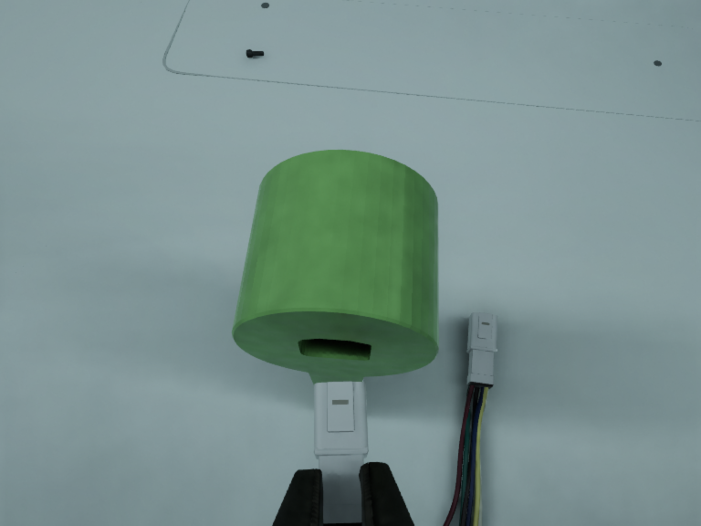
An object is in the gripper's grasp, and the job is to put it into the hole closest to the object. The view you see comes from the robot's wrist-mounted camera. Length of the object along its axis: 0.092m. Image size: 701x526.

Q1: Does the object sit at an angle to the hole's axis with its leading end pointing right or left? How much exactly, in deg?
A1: 3° left
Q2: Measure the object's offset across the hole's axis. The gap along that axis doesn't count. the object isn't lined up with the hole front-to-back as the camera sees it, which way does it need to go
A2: back, away from the camera
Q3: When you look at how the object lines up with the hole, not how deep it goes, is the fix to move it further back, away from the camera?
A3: Yes
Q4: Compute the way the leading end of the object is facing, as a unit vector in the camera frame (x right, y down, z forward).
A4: [0.02, -0.89, 0.45]
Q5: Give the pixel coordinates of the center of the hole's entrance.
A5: (334,349)
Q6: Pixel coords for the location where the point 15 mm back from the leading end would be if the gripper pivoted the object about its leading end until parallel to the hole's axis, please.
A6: (333,459)
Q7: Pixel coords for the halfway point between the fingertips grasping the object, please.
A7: (341,485)
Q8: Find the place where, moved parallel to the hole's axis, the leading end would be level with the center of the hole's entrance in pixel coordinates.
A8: (343,346)
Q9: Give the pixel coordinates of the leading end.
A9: (340,385)
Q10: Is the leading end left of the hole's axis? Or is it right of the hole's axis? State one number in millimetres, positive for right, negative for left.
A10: 1.9
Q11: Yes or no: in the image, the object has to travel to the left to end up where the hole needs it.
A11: Yes
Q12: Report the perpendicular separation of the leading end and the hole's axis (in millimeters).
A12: 3.5
